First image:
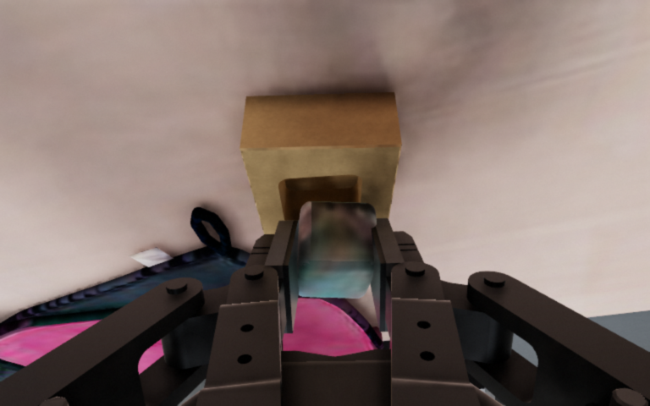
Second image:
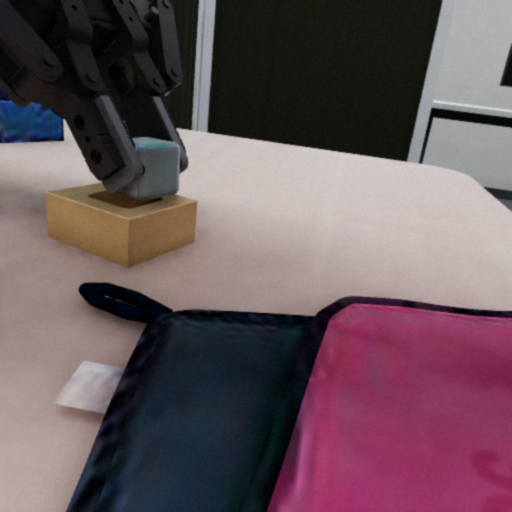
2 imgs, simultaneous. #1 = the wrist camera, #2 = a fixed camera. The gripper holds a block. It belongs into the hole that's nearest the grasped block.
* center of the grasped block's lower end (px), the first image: (333, 219)
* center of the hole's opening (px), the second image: (125, 197)
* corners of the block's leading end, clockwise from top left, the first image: (303, 195), (374, 200), (360, 240), (297, 236)

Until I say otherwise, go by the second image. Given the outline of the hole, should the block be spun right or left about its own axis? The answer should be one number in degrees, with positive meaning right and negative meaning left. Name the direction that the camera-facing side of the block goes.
9
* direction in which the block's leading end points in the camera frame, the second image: [-0.07, 0.94, 0.34]
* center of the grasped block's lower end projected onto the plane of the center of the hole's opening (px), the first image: (333, 213)
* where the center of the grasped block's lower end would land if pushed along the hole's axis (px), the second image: (144, 199)
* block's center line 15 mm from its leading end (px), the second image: (144, 162)

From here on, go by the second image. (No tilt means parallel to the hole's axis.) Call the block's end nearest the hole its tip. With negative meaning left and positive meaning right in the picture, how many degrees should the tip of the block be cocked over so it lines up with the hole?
-2°
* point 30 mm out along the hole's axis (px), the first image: (321, 280)

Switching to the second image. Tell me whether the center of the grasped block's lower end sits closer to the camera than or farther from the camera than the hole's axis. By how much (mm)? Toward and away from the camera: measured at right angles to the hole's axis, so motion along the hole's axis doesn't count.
2.2 mm closer

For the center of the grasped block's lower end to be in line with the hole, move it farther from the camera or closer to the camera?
farther
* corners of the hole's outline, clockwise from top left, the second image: (81, 194), (124, 186), (168, 199), (127, 209)
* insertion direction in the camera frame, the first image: [-0.01, -0.83, 0.55]

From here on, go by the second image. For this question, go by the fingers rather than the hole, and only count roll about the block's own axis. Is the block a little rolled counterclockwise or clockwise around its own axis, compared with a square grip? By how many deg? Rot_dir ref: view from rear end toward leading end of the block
9° clockwise
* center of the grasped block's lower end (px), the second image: (144, 193)
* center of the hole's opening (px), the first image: (320, 201)
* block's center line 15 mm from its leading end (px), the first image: (334, 255)

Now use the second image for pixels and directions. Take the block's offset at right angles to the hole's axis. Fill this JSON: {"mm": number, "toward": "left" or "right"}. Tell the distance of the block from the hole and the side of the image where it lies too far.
{"mm": 8.8, "toward": "right"}

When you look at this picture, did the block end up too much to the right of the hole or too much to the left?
right
